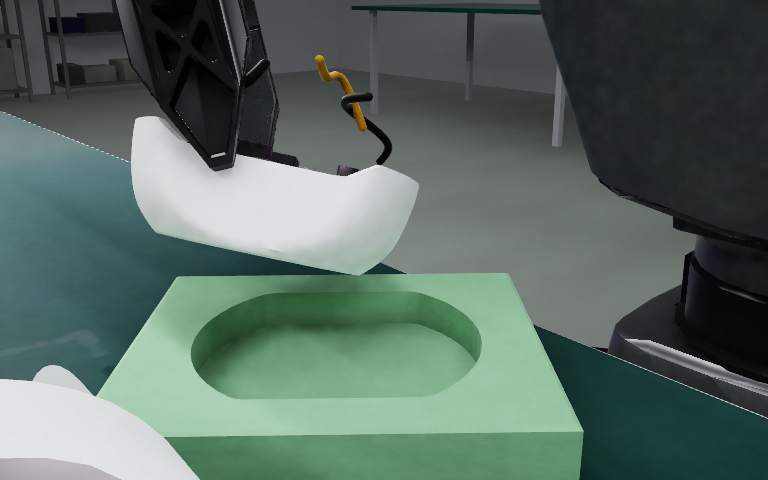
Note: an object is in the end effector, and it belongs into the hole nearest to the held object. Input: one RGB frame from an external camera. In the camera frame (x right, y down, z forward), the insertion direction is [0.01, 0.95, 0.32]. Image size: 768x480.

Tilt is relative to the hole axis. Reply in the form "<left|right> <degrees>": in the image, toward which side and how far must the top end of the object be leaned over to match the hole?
left 15
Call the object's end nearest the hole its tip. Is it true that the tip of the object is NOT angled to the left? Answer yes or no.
no
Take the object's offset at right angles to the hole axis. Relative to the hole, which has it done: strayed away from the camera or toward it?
away
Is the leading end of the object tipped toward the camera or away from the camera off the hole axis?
toward
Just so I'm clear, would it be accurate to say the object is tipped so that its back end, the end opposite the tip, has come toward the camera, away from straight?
No
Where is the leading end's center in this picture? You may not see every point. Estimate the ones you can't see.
(259, 254)
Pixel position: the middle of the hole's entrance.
(337, 337)
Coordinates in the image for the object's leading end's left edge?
(151, 231)
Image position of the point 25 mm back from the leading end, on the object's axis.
(278, 169)
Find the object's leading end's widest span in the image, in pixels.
219
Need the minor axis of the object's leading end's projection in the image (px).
5
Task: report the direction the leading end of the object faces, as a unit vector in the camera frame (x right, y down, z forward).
[-0.21, 0.98, -0.04]
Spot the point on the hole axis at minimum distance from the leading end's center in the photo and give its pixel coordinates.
(335, 266)
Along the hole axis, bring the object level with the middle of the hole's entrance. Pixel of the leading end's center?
(263, 322)
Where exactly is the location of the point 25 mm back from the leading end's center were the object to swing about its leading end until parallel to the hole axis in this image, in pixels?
(254, 169)
